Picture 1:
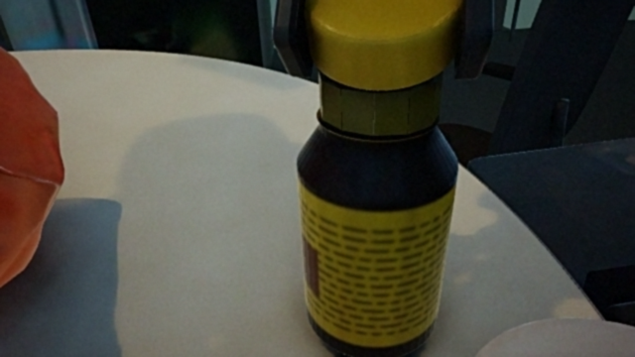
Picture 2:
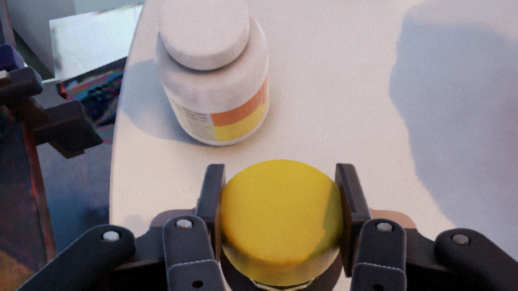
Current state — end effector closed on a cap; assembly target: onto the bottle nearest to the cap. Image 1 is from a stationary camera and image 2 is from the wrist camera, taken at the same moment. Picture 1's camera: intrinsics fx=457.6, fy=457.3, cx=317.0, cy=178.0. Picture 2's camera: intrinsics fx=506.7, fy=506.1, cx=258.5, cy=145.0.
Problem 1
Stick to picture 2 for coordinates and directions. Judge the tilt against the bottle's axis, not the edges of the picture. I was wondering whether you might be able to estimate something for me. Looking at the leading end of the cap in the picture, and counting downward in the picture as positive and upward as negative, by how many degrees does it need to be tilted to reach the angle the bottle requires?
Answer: -23°

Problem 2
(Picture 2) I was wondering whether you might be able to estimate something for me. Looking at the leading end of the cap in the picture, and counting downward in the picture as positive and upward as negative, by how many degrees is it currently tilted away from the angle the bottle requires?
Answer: +23°

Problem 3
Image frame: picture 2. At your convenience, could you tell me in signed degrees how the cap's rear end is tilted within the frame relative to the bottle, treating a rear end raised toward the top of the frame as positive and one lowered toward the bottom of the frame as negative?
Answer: +23°

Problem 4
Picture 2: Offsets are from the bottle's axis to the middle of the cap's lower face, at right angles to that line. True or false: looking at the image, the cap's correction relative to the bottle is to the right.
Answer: True

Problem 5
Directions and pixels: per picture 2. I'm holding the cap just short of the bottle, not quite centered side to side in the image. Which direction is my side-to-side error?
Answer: Leftward.

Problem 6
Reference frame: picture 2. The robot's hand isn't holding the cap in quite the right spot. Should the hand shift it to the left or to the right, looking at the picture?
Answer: It should shift it to the right.
